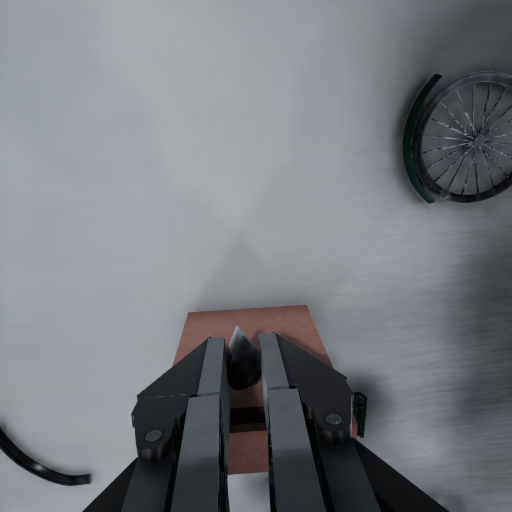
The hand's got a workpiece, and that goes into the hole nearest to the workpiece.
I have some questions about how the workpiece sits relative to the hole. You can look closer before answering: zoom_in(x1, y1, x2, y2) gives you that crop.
zoom_in(140, 300, 320, 480)
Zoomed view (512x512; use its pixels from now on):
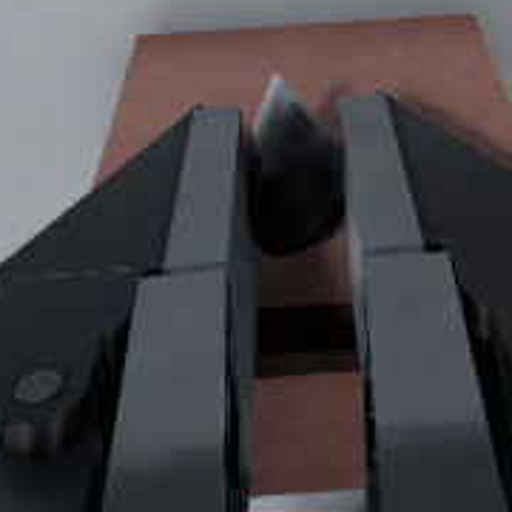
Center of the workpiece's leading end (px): x=295, y=238
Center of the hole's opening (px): x=299, y=328
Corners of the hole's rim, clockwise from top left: x=235, y=310, x=362, y=301, x=367, y=347, x=232, y=357
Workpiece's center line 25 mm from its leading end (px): x=287, y=82
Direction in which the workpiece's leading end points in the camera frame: [0.02, 0.92, 0.39]
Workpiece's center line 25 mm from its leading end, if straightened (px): x=283, y=73
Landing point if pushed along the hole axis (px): x=298, y=279
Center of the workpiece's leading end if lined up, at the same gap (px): x=296, y=285
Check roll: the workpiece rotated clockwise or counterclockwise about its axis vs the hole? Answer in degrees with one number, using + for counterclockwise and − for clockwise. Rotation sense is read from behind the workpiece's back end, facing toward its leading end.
18
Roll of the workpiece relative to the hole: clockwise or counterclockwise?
Counterclockwise
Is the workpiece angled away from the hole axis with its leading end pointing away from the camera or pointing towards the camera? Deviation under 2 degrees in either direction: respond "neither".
Away
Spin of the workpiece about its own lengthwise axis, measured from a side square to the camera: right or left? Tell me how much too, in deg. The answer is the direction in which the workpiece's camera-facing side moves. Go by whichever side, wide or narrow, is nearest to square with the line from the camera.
Right, 17 degrees
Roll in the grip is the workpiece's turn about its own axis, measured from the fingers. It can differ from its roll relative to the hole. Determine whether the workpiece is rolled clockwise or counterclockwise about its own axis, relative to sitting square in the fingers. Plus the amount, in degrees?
Counterclockwise, 17 degrees
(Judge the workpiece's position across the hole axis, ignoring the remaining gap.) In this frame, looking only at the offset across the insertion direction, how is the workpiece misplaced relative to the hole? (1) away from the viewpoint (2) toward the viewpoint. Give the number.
1
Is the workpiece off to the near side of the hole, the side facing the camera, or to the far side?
far
